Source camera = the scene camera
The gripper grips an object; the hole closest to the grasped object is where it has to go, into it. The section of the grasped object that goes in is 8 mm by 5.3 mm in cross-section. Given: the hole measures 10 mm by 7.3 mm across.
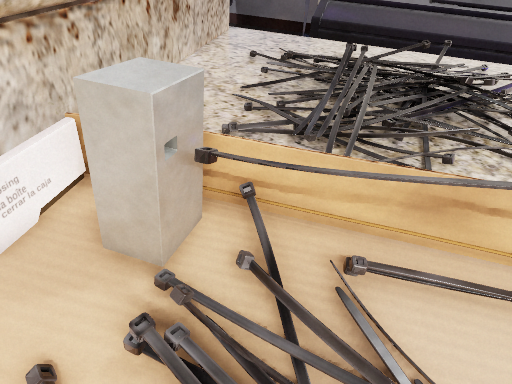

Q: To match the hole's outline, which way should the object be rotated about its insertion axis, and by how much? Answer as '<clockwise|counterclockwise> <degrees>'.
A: counterclockwise 14

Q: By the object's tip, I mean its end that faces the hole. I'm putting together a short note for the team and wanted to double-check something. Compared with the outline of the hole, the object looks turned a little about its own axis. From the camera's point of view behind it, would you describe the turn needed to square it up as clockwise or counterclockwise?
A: Counterclockwise

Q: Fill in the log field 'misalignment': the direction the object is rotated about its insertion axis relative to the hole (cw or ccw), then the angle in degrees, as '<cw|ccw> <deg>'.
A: cw 14

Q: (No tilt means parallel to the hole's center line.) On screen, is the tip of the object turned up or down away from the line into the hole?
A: down

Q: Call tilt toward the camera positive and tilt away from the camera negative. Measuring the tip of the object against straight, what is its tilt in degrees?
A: -4°

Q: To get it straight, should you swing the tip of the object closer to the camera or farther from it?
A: closer

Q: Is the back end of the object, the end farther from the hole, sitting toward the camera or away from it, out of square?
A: Toward the camera
